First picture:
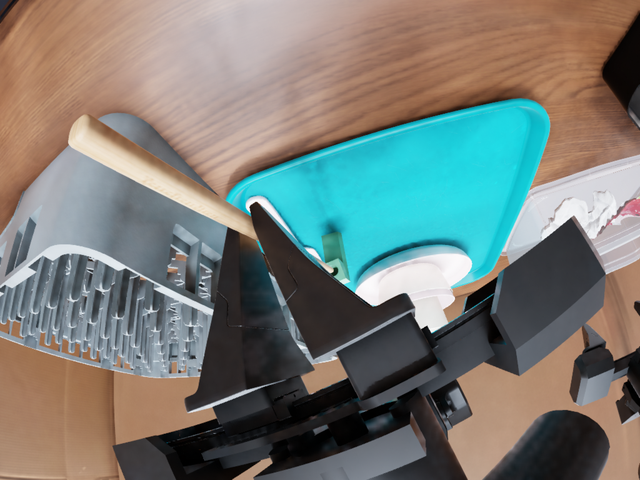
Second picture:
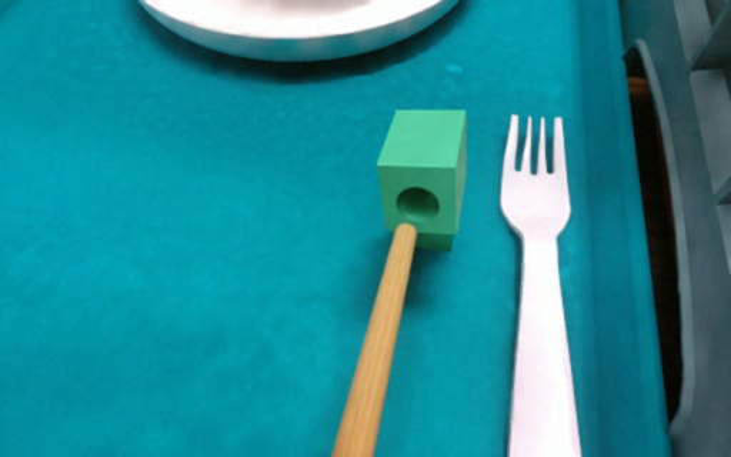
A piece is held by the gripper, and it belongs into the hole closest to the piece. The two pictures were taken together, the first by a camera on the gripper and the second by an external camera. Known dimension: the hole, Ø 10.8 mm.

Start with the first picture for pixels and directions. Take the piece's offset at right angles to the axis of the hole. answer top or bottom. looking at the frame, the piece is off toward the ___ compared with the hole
bottom
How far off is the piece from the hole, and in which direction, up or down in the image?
1.5 mm down
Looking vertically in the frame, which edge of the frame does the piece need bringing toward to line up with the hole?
The top edge
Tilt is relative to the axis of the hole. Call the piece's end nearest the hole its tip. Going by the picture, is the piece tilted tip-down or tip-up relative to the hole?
tip-up
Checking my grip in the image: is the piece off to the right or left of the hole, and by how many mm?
Right, 1.2 mm
